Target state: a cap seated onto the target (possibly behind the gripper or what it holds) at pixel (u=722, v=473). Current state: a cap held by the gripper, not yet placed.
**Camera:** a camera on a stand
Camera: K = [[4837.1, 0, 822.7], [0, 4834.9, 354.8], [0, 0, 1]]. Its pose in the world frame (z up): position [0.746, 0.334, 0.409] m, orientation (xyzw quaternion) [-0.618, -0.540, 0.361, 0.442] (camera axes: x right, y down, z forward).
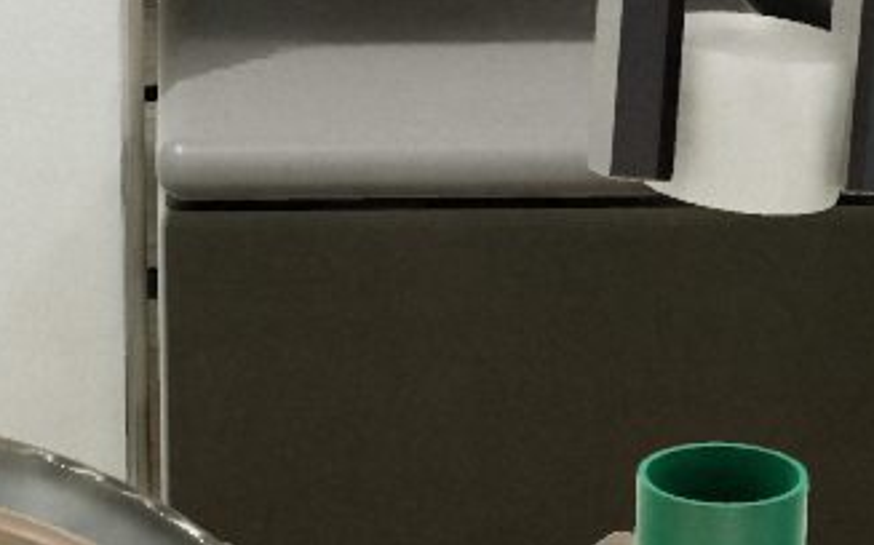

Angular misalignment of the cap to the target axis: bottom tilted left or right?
left
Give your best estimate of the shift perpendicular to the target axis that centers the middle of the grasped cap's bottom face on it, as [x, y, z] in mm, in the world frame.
[2.8, -1.3, 0.0]
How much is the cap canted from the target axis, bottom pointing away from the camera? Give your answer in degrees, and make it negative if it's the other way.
-3.7
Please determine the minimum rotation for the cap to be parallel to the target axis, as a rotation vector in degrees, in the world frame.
[7, 3, 0]
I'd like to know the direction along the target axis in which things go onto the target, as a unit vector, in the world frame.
[0.00, 0.00, -1.00]
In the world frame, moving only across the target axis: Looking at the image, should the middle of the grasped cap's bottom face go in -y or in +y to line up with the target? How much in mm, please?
-y, 1 mm
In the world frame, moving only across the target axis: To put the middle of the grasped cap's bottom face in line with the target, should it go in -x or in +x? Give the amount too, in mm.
+x, 3 mm
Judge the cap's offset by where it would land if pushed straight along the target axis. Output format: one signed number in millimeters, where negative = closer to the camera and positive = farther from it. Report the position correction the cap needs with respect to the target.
-3
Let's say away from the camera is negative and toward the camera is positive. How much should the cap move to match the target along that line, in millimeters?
+3 mm
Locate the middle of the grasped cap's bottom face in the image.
x=738, y=186
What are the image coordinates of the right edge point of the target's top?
x=808, y=475
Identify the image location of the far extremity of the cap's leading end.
x=738, y=161
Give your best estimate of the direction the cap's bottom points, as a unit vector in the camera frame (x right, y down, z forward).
[-0.14, 0.95, 0.28]
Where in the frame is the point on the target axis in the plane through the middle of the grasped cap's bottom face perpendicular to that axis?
x=730, y=194
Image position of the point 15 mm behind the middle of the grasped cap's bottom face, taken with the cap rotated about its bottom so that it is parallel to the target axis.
x=741, y=62
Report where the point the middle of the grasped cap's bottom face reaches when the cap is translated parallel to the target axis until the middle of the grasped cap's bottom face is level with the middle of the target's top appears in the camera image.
x=730, y=464
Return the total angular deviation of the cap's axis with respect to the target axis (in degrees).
7.1°
